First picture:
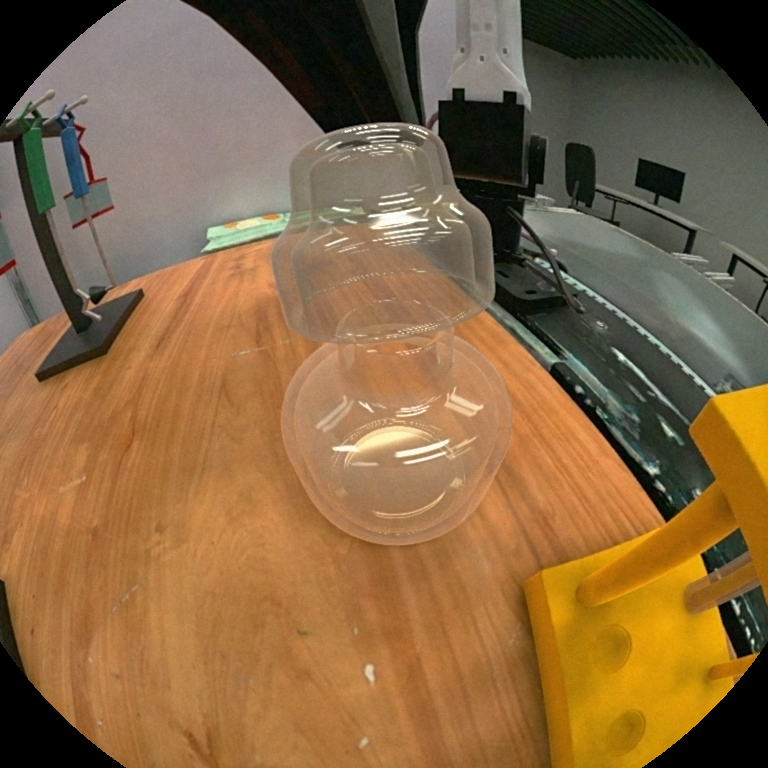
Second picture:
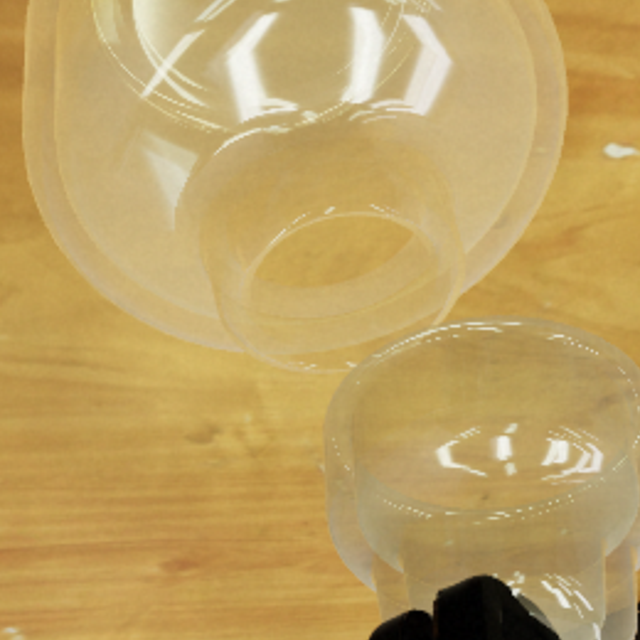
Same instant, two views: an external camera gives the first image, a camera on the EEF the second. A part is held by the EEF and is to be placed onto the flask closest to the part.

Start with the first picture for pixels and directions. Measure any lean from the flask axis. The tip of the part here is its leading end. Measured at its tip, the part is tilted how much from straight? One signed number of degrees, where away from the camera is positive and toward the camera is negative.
-9°

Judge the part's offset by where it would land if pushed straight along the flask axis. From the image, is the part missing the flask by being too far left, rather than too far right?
Yes

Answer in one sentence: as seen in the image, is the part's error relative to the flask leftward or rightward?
Its error is leftward.

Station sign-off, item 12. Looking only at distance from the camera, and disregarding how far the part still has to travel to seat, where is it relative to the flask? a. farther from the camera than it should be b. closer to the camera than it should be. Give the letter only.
b

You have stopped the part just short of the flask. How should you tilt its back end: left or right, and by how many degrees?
Right, 6°
